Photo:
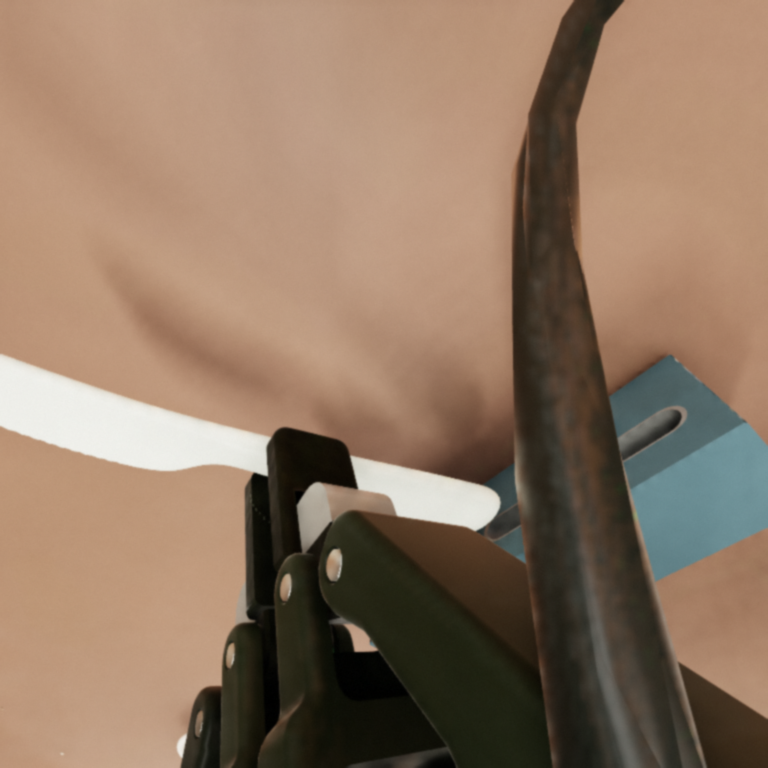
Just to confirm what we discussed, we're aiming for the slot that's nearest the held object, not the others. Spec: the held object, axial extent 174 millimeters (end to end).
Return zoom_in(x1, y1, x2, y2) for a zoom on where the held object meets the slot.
zoom_in(320, 390, 560, 630)
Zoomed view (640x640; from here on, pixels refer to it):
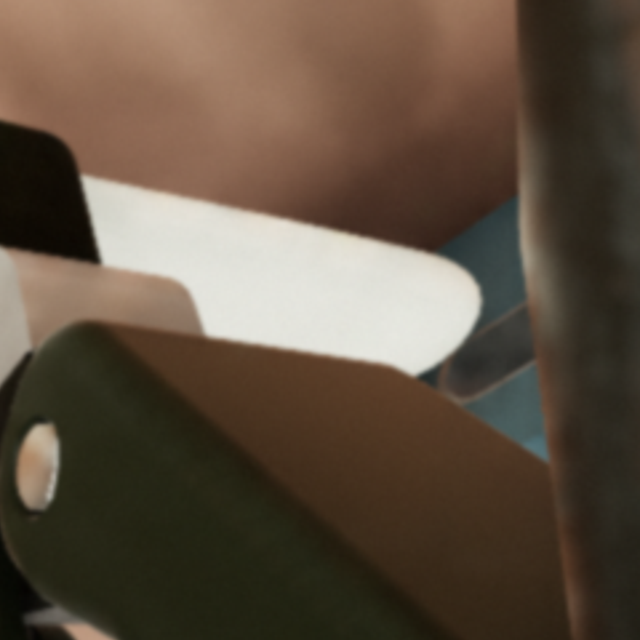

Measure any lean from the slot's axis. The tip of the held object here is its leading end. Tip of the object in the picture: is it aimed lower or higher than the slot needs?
higher

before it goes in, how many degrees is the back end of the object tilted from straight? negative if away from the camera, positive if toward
+8°

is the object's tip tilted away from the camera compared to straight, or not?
yes

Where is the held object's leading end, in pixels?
[452, 339]

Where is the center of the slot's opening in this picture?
[519, 338]

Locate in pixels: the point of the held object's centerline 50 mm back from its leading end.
[133, 251]

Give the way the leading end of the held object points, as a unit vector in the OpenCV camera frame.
[0.83, 0.33, 0.45]

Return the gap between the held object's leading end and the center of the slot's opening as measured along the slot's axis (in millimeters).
8.2 mm

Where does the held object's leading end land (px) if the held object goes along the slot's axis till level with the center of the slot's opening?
[493, 369]

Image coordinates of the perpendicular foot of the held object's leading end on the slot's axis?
[479, 307]

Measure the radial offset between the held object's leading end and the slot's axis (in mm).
5.5 mm

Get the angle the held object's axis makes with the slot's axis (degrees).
17°
